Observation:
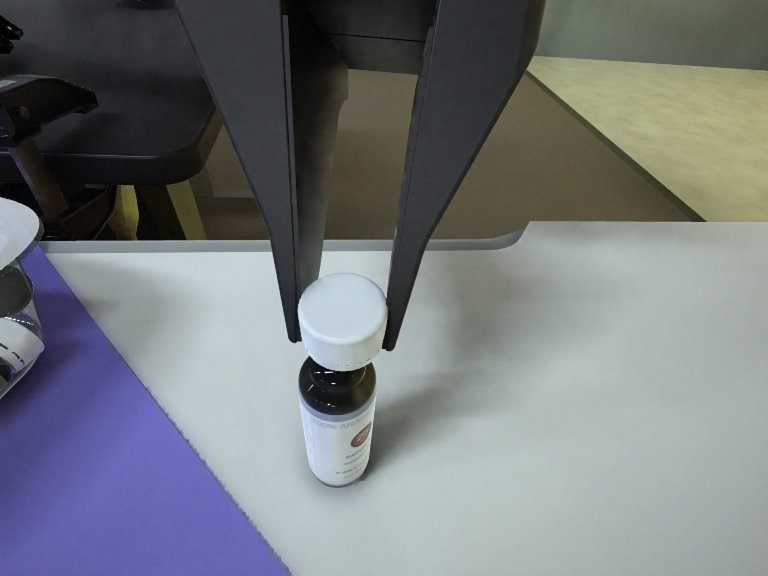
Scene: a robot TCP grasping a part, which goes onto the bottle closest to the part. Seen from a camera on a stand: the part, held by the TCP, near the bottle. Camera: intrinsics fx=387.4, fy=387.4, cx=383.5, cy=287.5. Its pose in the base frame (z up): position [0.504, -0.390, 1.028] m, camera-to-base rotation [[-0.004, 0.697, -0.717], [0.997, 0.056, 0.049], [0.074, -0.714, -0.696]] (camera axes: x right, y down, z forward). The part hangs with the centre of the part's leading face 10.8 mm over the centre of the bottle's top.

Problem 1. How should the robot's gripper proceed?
Swing the part's rear end 2° right and 6° away from the camera, pivoting on its leading end. Move the part 2.0 mm left. Then slide it straight on.

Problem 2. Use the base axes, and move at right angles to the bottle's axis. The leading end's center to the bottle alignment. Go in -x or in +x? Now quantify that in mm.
-x, 0.3 mm

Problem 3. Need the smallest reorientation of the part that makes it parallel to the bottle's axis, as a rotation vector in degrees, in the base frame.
[-2, -6, 0]

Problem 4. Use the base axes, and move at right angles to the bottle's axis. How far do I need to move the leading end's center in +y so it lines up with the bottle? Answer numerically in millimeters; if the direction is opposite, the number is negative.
-2.0

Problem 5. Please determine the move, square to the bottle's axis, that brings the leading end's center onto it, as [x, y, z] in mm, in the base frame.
[-0.3, -2.0, 0.0]
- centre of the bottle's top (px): (337, 358)
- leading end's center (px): (344, 335)
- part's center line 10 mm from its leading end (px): (343, 313)
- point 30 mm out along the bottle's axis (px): (336, 280)
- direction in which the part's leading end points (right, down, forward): [-0.05, 0.64, 0.77]
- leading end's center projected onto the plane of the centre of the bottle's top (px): (344, 359)
